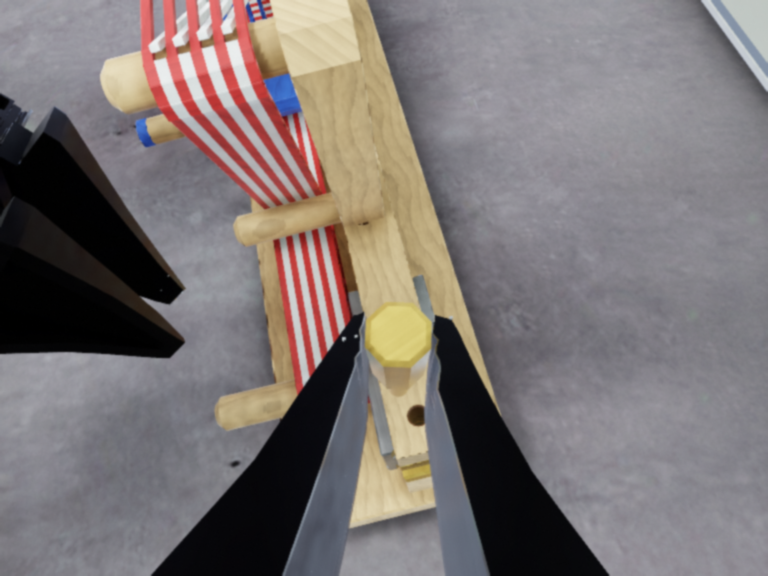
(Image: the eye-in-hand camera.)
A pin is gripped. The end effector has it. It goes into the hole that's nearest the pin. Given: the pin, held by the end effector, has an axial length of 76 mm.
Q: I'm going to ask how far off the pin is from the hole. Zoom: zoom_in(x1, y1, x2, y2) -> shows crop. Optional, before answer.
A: zoom_in(320, 300, 480, 460)
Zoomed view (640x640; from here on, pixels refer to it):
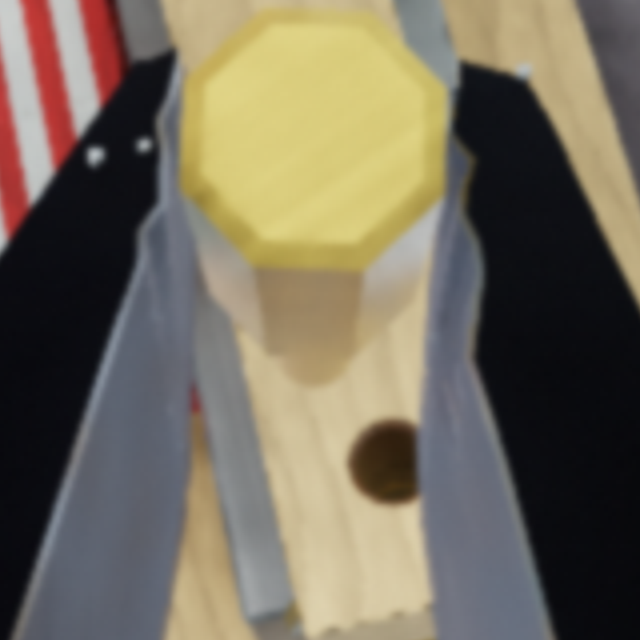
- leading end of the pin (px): (313, 347)
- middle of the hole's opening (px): (392, 461)
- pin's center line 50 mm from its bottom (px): (313, 233)
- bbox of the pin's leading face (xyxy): [273, 307, 354, 388]
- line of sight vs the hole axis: 16.9 deg
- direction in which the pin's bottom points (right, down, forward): [0.02, 0.28, 0.96]
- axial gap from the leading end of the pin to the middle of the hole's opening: 37.5 mm
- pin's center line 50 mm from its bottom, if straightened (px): (231, 47)

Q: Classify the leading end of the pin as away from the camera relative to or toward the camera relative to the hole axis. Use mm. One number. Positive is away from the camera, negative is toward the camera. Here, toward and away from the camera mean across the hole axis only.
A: -1.7

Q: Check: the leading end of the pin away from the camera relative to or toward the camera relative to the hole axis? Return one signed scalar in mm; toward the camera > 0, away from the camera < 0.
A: 1.7

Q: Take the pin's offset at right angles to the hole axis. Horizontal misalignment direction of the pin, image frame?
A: left

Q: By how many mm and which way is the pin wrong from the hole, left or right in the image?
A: 3.9 mm left

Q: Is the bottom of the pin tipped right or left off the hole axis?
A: left

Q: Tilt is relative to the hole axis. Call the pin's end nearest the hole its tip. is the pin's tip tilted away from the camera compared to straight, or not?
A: yes

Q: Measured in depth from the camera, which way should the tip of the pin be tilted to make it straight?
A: Toward the camera
